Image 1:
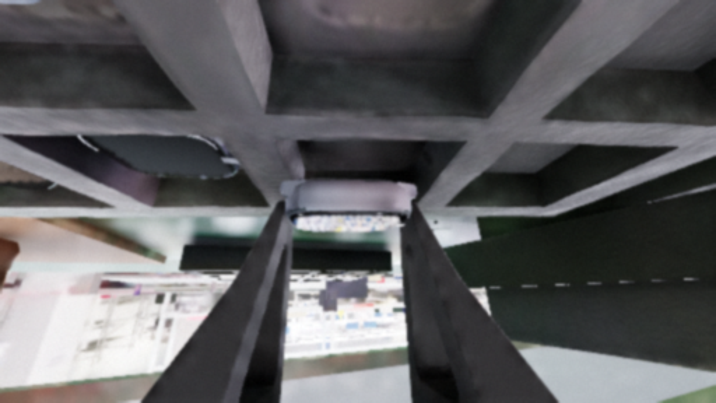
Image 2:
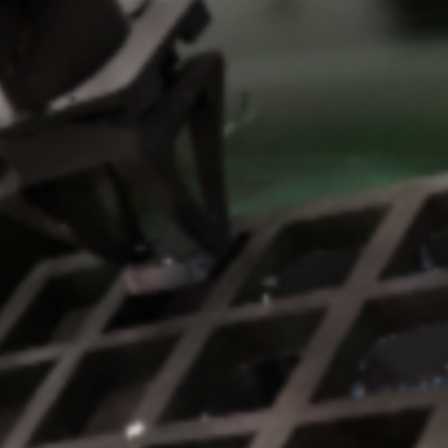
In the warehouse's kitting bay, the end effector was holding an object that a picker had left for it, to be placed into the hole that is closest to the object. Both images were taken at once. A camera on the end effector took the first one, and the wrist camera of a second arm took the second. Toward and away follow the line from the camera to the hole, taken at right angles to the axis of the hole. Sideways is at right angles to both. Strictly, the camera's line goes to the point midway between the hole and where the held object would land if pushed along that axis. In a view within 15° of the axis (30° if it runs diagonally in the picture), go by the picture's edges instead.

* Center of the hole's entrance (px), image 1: [364, 182]
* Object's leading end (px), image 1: [347, 190]
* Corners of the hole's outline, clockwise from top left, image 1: [270, 138], [468, 140], [415, 206], [302, 207]
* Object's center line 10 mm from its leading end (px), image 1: [347, 214]
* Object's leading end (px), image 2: [186, 271]
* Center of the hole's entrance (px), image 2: [177, 280]
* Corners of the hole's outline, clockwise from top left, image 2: [157, 251], [257, 228], [199, 313], [96, 336]
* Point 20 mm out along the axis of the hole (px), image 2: [157, 242]
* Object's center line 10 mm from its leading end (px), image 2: [177, 251]
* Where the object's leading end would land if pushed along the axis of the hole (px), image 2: [189, 277]
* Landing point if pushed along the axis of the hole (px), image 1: [347, 183]
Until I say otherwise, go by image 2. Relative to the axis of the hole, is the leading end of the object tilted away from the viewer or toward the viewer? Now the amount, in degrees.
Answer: 4 degrees toward
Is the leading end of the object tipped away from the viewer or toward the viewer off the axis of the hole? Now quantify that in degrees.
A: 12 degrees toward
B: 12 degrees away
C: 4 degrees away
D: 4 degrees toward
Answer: D
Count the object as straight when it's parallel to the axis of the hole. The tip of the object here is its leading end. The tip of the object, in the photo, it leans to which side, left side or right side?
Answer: left
